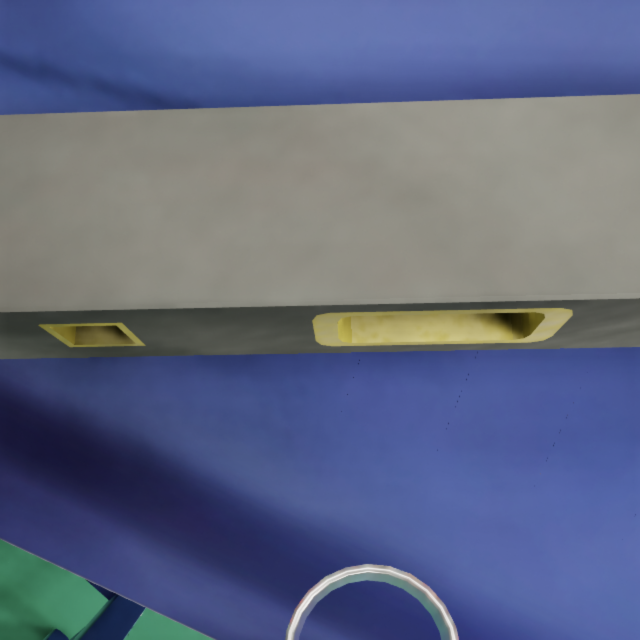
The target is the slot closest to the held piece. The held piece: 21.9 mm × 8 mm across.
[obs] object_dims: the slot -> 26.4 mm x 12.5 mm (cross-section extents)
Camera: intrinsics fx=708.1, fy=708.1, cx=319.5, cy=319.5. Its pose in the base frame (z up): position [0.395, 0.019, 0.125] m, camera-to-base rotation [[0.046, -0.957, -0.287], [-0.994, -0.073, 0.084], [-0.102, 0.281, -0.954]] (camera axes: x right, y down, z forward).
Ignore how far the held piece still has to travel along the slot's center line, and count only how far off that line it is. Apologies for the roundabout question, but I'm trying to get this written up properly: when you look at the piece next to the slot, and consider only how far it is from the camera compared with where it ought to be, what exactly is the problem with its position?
It's too close to the camera

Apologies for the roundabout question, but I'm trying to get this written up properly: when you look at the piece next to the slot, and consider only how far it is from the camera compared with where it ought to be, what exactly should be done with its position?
Move it farther from the camera

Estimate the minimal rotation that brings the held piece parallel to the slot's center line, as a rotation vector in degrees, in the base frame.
[0, -8, -2]

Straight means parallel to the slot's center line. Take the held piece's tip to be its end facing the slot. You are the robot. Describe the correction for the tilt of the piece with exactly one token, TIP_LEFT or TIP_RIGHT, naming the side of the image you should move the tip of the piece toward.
TIP_RIGHT

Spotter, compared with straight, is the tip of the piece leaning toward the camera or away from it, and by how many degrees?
Away from the camera, 8.3°

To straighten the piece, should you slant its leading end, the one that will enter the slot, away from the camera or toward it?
toward

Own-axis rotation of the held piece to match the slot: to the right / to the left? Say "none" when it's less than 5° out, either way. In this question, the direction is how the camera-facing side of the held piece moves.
none

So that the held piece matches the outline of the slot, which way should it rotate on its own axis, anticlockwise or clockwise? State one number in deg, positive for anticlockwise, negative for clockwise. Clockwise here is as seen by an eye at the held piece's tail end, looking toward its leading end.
0.5

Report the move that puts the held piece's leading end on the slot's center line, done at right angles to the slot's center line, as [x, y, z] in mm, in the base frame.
[-0.9, -10.2, -3.2]

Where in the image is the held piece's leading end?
(366, 567)

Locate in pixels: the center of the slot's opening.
(437, 328)

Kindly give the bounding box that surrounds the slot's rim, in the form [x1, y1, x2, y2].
[337, 311, 550, 343]

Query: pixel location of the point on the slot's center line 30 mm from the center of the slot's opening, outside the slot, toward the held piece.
(451, 567)

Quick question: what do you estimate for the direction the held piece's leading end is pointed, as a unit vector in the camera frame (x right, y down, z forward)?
[-0.02, -0.90, 0.44]

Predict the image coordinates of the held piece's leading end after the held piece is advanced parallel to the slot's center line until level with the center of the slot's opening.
(360, 323)

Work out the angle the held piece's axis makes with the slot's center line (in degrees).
8.5
